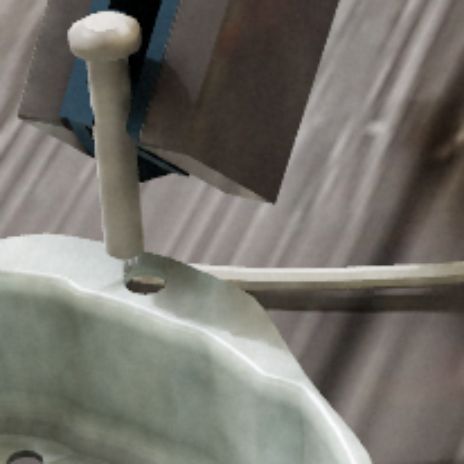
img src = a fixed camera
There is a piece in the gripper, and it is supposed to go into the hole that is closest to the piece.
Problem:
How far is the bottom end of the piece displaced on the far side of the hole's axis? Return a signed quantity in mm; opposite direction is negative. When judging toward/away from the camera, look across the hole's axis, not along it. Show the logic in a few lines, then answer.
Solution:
Leading end at (125, 253), hole at (145, 280)
Gap along the axis ≈ 1.7 mm
Pushed straight in, it lands at (126, 265)
Its miss has a component of 16.2 px further from the camera
Scale that way ≈ 5.95 px/mm
Offset = 16.2 / 5.95 = 2.7 mm
Answer: +2.7
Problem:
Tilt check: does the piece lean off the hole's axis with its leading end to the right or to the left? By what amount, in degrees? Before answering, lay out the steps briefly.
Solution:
Leading end at (125, 253)
20 mm back along its center line: (109, 86)
If it were straight, that would be at (115, 98)
The difference has a component of 4.7 px to the left
At about 9.84 px/mm, that's 4.7 / 9.84 = 0.5 mm
Its top leans asin(0.5 / 20) = 1° that way, so its leading end points to the right
Answer: 1 deg right
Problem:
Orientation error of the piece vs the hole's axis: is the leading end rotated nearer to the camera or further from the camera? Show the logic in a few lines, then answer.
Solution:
If it were straight, the piece would be seen about 52° from end-on
It's seen about 59° from end-on
Its top leans 59 - 52 = 7° further from the camera, so its leading end points nearer to the camera
Answer: nearer
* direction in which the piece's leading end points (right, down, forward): [0.10, 0.85, 0.52]
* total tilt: 7 deg
